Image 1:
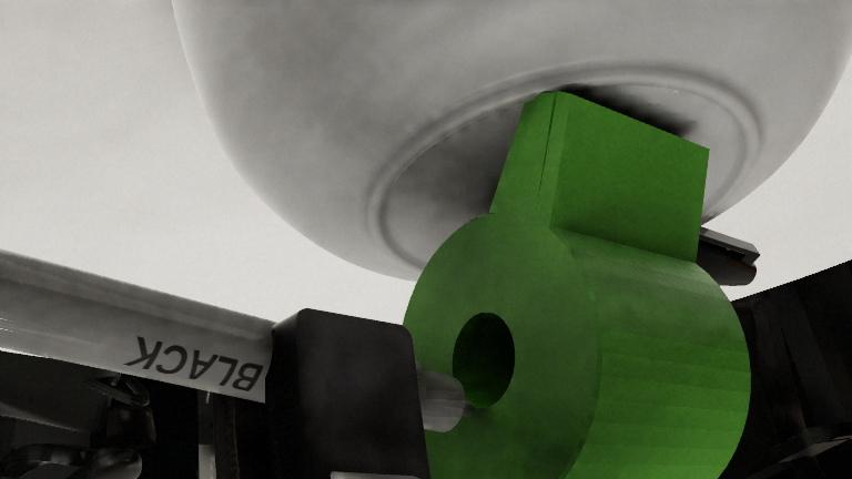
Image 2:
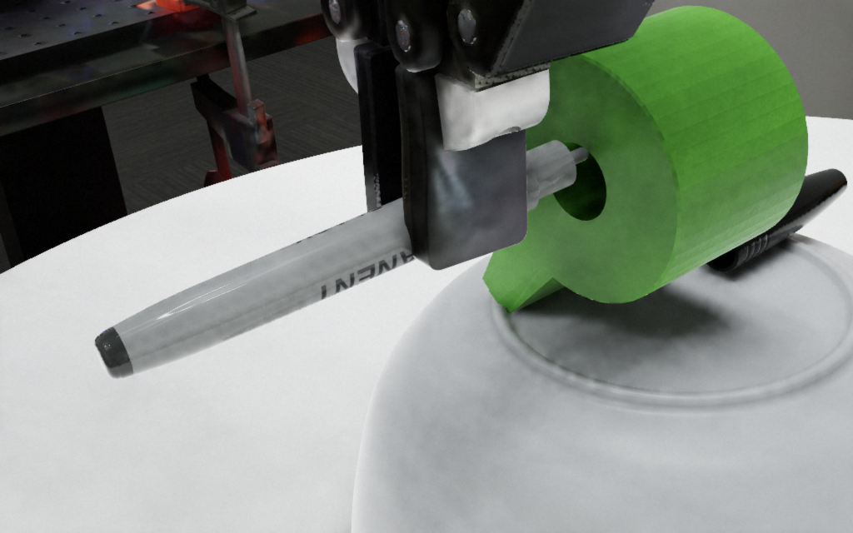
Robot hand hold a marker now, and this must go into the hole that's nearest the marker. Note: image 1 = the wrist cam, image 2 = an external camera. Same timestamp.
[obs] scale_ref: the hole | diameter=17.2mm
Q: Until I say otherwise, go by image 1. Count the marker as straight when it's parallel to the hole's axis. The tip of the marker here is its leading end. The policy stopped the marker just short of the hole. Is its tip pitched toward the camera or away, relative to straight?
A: Its tip is pitched away from the camera.

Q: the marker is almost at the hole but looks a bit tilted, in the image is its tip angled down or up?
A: its tip is angled down.

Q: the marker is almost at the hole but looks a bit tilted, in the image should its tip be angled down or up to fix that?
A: its tip should be angled up.

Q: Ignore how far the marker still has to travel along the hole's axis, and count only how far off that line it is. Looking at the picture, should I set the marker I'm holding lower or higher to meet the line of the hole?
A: higher

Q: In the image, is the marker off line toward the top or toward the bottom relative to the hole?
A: Toward the bottom
